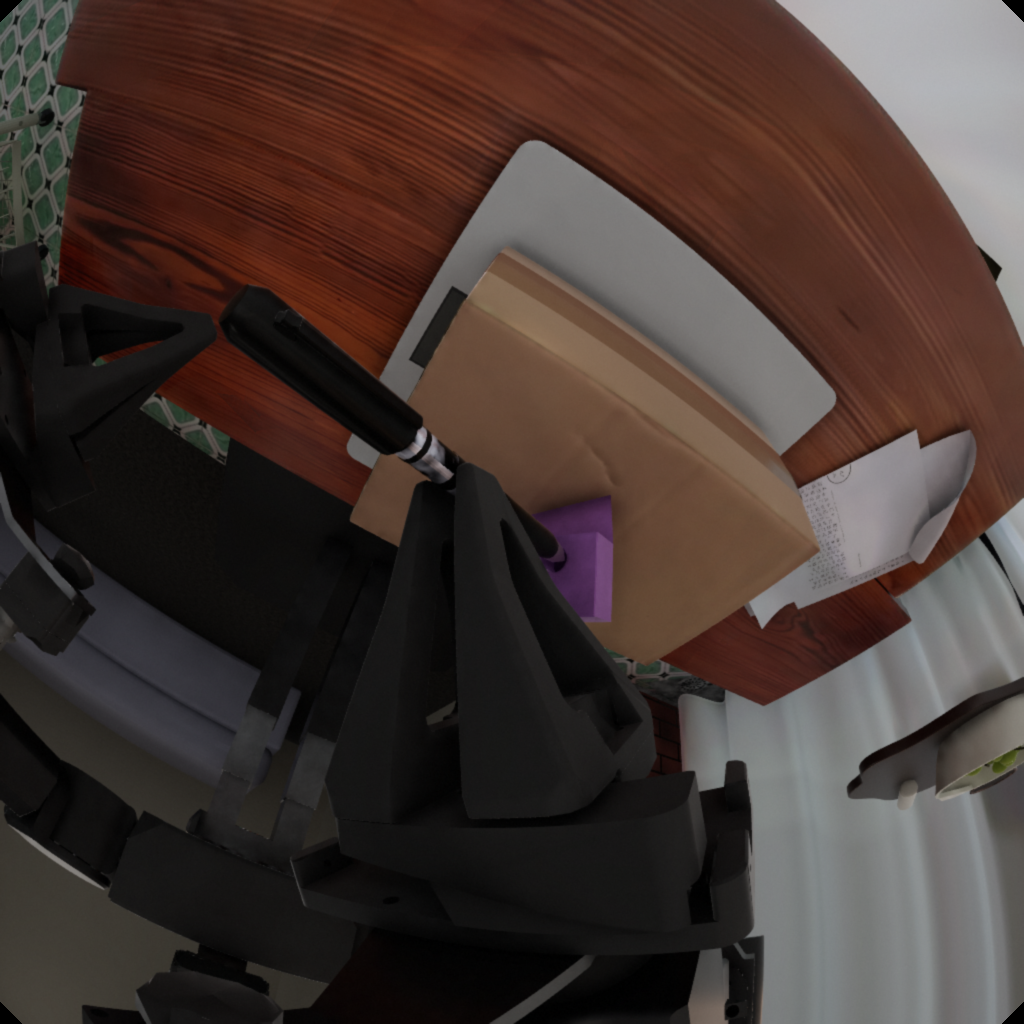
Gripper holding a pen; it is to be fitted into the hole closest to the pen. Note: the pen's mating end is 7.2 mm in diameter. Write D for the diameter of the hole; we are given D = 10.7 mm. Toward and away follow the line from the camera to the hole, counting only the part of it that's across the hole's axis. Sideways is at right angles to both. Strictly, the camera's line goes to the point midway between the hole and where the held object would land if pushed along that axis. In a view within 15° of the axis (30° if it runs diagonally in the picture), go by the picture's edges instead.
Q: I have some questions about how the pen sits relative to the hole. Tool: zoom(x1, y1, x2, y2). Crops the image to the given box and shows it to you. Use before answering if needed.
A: zoom(500, 500, 610, 610)
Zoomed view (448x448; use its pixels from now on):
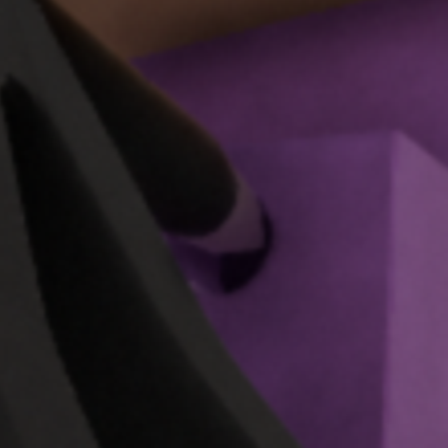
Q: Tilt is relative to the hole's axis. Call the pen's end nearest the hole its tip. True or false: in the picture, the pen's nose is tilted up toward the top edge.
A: False
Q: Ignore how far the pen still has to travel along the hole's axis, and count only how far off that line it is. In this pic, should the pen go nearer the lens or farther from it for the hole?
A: Farther
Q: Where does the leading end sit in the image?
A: (264, 247)
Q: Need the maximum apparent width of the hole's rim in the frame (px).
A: 116 px
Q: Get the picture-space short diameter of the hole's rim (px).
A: 99 px
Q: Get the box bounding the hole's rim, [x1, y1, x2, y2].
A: [167, 183, 271, 295]
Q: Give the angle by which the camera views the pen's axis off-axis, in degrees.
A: 29°
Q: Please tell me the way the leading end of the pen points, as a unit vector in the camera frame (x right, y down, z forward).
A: [0.48, 0.38, 0.79]
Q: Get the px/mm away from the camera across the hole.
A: 9.4
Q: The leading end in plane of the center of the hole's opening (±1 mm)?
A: yes
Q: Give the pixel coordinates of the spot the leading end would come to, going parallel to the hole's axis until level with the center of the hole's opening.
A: (265, 247)
